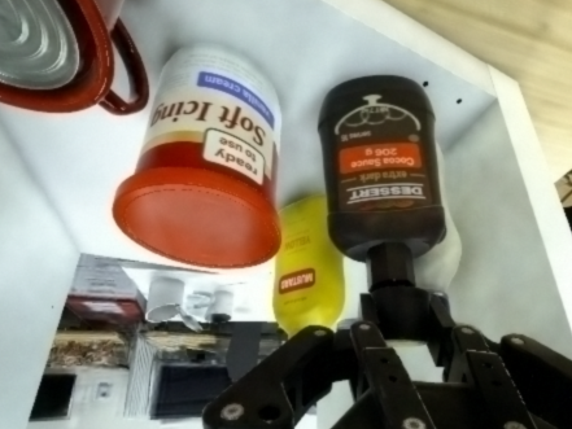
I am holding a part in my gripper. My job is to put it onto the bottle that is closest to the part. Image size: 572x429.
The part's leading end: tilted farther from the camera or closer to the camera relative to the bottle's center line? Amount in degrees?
Closer, 4°
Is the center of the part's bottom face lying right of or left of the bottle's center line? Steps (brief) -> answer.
Leading end at [399, 295], bottle at [391, 288]
Gap along the axis ≈ 4.7 mm
Pushed straight on, it lands at [398, 287]
Its miss has a component of 7.3 px right
Scale that way ≈ 1.84 px/mm
Offset = 7.3 / 1.84 = 4.0 mm
=> Right
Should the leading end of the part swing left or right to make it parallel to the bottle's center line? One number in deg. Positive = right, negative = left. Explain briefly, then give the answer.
Leading end at [399, 295]
20 mm back along its center line: [400, 331]
If it were straight, that would be at [403, 331]
The difference has a component of 3.3 px left
At about 1.94 px/mm, that's 3.3 / 1.94 = 1.7 mm
Its tail end leans asin(1.7 / 20) = 5° that way, so its leading end points right
=> -5
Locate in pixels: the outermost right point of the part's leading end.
[430, 294]
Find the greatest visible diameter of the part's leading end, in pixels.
60 px
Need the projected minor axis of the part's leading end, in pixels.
17 px
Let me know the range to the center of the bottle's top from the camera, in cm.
17.3 cm
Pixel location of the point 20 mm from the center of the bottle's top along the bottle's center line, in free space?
[395, 323]
